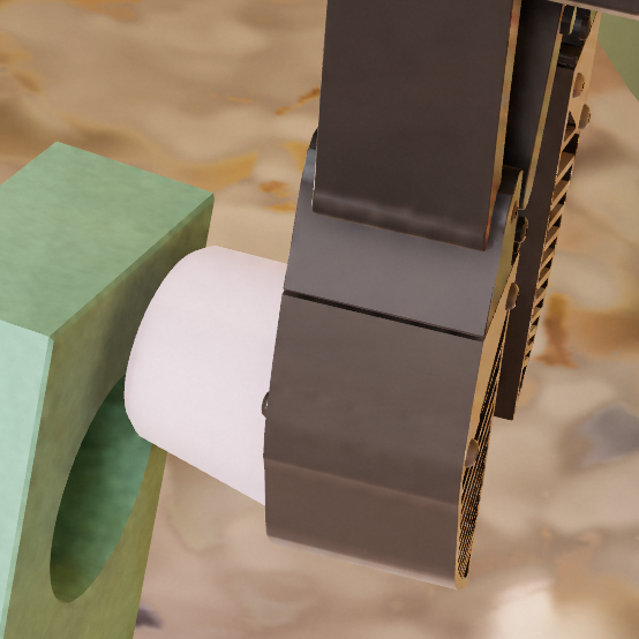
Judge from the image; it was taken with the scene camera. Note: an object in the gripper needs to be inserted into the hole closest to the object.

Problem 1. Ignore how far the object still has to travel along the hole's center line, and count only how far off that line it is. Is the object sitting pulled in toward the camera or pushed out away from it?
Pulled in toward the camera, 10.8 mm.

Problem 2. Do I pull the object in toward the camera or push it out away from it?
Push it out away from the camera, 10.8 mm.

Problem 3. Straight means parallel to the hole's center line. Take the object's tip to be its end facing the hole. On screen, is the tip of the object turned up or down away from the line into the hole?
up

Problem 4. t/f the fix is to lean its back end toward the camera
false

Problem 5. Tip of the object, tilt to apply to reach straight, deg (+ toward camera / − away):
4°

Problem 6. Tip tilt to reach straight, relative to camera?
4° toward the camera.

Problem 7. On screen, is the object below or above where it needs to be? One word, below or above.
above

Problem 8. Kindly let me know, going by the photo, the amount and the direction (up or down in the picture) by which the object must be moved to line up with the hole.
Down, 23.8 mm

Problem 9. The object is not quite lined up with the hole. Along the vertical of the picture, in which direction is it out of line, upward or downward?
Upward
